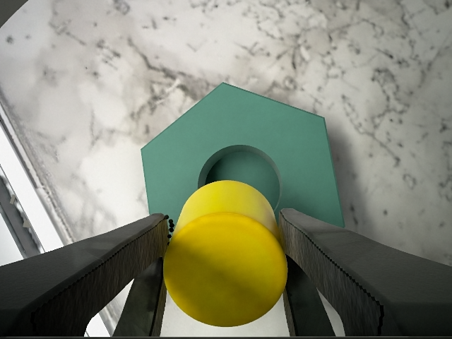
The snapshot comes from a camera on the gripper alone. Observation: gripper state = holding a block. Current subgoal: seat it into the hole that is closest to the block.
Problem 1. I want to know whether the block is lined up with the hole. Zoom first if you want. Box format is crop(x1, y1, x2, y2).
crop(80, 89, 330, 339)
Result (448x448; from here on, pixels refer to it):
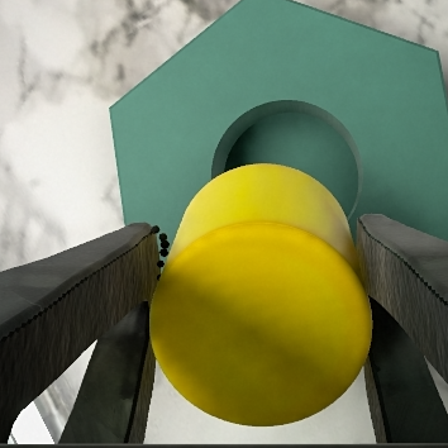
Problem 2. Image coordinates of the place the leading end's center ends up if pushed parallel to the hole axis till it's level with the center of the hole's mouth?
(273, 240)
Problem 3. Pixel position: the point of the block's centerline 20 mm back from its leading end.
(262, 295)
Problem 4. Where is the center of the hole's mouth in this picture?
(286, 174)
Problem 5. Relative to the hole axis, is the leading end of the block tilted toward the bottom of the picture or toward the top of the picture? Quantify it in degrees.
20 deg up
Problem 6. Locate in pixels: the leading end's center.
(264, 244)
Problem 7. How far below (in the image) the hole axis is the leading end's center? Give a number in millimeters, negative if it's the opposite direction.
14
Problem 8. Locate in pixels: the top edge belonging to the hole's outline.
(286, 99)
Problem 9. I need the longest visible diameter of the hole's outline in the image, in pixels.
152
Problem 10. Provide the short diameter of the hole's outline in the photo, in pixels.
151
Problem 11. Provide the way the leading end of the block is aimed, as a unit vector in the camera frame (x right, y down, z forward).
[0.02, -0.24, 0.97]
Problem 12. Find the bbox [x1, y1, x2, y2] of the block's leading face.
[178, 162, 350, 323]
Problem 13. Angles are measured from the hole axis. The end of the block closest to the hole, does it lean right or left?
It leans left.
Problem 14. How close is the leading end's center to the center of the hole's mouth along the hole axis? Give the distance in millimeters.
Can't tell exactly from nearly end-on: probably 12 to 27 mm. A side view would settle it.
